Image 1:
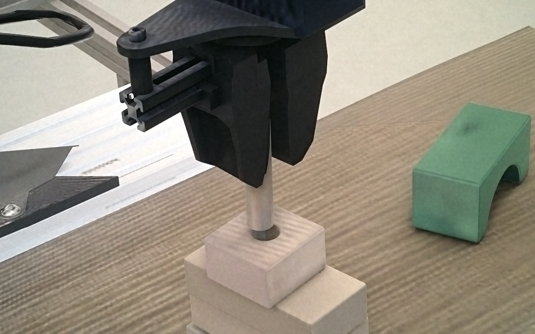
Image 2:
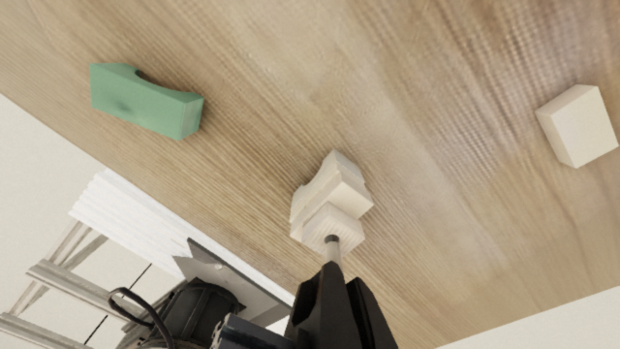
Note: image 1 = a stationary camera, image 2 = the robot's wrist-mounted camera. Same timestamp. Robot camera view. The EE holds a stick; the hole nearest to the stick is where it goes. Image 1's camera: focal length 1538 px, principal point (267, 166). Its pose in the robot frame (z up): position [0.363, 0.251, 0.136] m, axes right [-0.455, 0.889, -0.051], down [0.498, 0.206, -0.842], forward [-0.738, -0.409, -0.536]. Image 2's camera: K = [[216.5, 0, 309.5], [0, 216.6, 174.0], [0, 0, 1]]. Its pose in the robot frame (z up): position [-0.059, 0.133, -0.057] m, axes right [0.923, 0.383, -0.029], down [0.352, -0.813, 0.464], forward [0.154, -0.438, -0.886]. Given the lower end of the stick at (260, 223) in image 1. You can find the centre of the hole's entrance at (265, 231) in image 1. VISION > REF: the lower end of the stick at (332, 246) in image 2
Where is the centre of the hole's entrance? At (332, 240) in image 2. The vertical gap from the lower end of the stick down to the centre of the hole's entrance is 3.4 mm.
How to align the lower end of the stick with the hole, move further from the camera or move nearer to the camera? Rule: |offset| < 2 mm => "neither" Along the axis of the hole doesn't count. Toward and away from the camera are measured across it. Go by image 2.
neither
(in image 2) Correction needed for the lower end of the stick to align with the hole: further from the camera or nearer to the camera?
nearer
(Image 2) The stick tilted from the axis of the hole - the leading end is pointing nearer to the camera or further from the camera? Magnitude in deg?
further, 1°
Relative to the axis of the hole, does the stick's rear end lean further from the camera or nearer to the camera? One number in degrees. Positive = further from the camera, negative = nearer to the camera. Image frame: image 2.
-1
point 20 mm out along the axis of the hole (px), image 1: (262, 182)
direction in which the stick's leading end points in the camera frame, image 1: [0.03, 0.83, 0.55]
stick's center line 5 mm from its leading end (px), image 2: (333, 252)
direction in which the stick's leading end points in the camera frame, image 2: [0.02, -0.45, 0.89]
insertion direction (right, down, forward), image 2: [0.03, -0.46, 0.89]
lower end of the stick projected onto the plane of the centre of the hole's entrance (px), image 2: (332, 242)
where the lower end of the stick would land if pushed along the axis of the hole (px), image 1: (260, 231)
